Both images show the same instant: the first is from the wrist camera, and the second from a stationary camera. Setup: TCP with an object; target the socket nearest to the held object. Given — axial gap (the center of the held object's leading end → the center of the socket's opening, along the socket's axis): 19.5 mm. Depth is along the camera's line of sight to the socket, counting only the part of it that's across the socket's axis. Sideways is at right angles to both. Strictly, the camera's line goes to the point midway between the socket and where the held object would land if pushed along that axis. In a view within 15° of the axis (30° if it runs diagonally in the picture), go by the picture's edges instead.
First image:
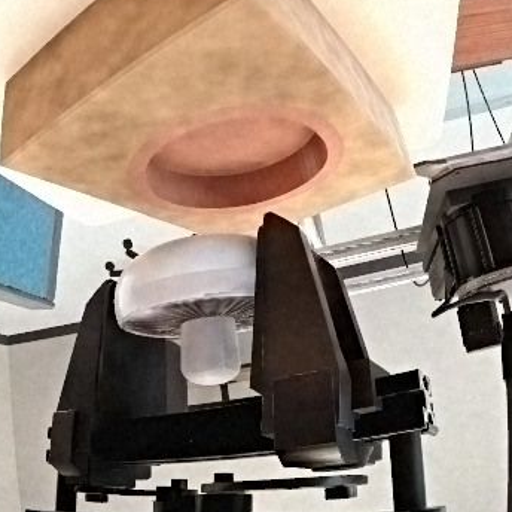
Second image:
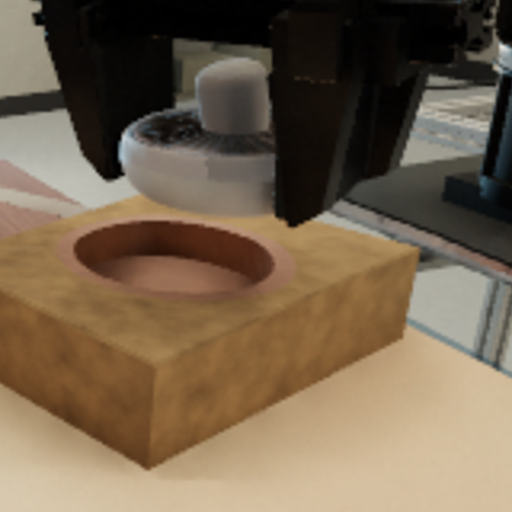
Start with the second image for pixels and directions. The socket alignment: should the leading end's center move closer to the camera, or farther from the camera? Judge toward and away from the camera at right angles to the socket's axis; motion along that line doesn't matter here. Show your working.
The second image: leading end at [224, 196], socket at [170, 253]
The first image: leading end at [203, 255], socket at [237, 169]
Let g be the gap along the axis, d the offset away from the second image's camera, and s the offset to the right in the second image
s ≈ 11.0 mm
In the second image it looks 14.7 mm out along the axis: 0.92 g + 0.38 d - 0.01 s = 14.7
In the first image it looks -12.4 mm across the axis (right is positive): 0.91 d - 0.42 s = -12.4
Solving: g = 19.6 mm, d = -8.5 mm
So: Farther

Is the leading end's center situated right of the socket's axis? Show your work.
Leading end at [224, 196], socket at [170, 253]
Gap along the axis ≈ 19.5 mm
Pushed straight in, it lands at [217, 270]
Its miss has a component of 48.2 px right
Scale that way ≈ 4.38 px/mm
Offset = 48.2 / 4.38 = 11.0 mm
So: Yes
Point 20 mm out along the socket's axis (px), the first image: [250, 241]
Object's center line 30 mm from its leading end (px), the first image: [217, 371]
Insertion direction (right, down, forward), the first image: [-0.12, -0.94, 0.31]
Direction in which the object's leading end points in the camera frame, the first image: [-0.11, -0.94, 0.33]
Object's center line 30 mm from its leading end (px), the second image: [235, 72]
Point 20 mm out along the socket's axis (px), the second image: [176, 180]
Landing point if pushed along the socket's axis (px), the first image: [194, 188]

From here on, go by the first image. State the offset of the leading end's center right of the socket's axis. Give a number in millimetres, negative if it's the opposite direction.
-12.0

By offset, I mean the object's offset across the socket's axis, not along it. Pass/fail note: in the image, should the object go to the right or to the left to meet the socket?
To the right
